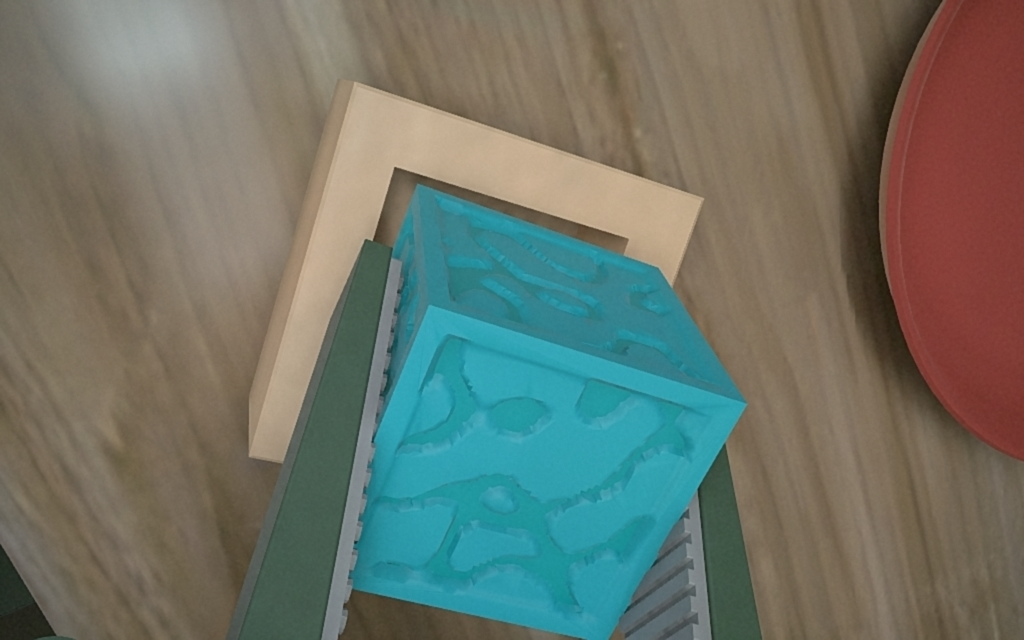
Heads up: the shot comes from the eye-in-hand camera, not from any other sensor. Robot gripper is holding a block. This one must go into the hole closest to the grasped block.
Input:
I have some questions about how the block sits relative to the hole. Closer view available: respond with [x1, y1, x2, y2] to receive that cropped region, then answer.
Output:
[250, 50, 840, 640]
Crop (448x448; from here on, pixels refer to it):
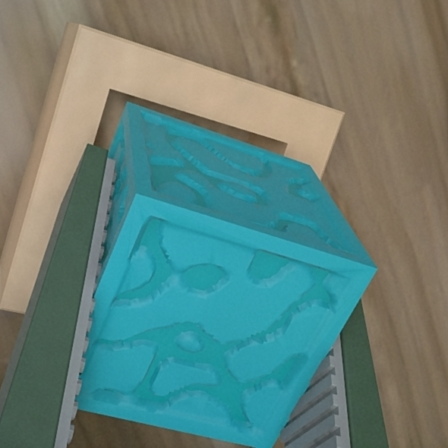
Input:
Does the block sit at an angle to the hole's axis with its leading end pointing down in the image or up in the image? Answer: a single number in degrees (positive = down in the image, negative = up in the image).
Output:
-11.5
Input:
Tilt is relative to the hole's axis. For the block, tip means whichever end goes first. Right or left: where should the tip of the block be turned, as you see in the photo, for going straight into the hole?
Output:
left
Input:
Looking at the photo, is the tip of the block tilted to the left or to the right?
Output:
To the right.
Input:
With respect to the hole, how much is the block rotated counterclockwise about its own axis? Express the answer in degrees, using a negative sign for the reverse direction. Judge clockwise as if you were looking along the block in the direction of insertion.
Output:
-1.7
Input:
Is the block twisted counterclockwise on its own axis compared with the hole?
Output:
No
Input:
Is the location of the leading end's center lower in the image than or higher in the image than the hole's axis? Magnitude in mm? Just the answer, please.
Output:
Higher, 0.2 mm
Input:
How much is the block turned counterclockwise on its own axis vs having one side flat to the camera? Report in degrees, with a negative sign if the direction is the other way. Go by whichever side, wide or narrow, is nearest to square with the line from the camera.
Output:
-33.0
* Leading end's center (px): (184, 218)
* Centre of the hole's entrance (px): (173, 208)
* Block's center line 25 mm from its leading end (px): (196, 269)
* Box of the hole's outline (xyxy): [54, 88, 287, 312]
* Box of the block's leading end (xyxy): [62, 101, 310, 316]
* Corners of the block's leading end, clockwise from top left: (127, 101), (310, 165), (233, 316), (62, 270)
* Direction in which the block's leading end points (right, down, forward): [-0.12, -0.45, 0.88]
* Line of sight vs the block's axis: 28.8°
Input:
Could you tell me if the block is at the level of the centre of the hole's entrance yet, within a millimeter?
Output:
No
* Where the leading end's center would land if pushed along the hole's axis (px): (174, 207)
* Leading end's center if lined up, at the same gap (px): (183, 219)
